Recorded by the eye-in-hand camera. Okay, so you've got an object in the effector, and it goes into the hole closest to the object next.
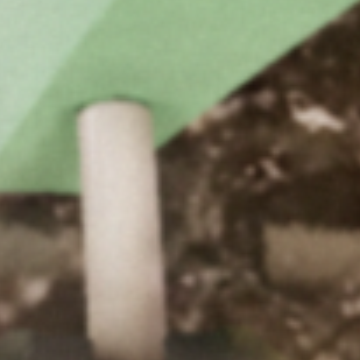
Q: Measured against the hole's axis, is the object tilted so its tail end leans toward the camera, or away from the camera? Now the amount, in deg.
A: 0°
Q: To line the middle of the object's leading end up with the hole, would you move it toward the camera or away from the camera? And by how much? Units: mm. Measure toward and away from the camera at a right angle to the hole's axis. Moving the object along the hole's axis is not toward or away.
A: 7.5 mm away
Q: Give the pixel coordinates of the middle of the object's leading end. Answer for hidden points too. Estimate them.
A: (114, 111)
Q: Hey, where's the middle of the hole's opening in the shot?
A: (113, 110)
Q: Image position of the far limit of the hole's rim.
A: (114, 123)
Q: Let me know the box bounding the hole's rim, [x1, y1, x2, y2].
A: [76, 95, 151, 124]
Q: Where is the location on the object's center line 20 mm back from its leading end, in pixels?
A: (122, 246)
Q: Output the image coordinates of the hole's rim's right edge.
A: (151, 108)
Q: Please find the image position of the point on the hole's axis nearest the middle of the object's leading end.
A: (114, 129)
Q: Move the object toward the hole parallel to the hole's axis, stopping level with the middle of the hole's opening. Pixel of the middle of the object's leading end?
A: (113, 90)
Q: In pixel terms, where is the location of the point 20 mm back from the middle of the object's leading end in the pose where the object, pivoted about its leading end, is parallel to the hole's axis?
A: (123, 246)
